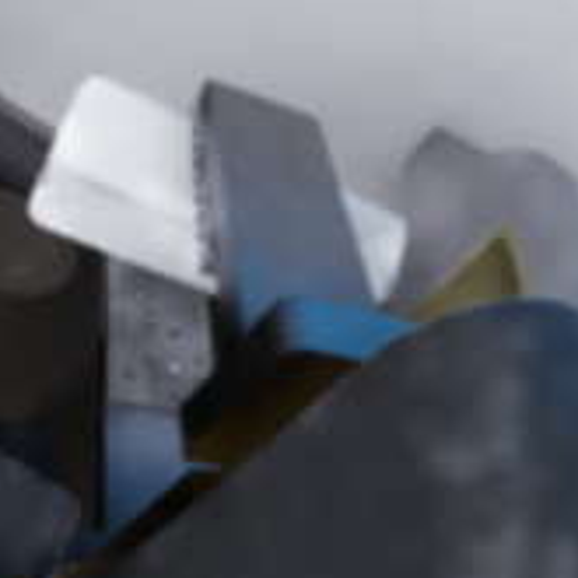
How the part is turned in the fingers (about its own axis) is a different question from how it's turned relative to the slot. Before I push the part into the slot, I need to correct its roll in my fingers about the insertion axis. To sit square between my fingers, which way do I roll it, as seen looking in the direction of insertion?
Counterclockwise
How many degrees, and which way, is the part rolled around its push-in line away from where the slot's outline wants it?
26° clockwise.
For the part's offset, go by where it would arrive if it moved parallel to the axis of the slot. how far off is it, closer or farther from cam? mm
farther, 2 mm
